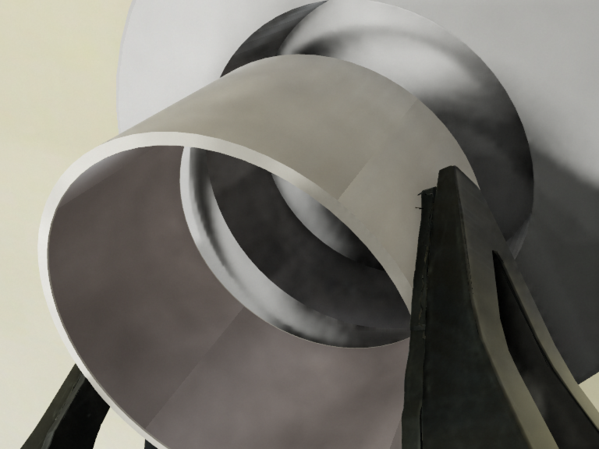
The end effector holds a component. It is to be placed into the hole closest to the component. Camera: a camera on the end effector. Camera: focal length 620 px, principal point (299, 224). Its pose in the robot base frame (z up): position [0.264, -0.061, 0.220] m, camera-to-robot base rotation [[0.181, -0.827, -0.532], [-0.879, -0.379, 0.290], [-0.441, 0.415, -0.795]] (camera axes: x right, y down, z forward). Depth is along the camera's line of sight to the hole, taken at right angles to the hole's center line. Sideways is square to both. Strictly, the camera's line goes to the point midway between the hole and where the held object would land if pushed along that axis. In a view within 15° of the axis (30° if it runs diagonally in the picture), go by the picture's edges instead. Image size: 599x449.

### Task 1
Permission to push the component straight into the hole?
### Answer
Not yet. Tilt the component's rear end 4° up in the image, pivoting on its leading end. Move the component 0.9 mm up in the image and 12.8 mm towards the camera. Then slide it straight in.
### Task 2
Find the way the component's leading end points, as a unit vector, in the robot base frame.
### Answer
[0.03, 0.06, -1.00]
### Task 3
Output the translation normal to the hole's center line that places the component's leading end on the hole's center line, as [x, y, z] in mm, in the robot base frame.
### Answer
[11.8, -5.1, 0.0]
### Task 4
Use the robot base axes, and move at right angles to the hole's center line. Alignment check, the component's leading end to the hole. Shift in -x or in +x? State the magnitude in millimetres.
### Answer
11.8 mm +x
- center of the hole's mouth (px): (350, 181)
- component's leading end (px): (315, 221)
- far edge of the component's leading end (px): (231, 301)
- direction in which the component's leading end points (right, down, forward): [0.39, -0.46, 0.80]
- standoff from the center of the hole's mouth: 3.7 mm
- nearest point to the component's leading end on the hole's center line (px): (344, 187)
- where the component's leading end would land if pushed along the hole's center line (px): (321, 215)
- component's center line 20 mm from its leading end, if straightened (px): (276, 259)
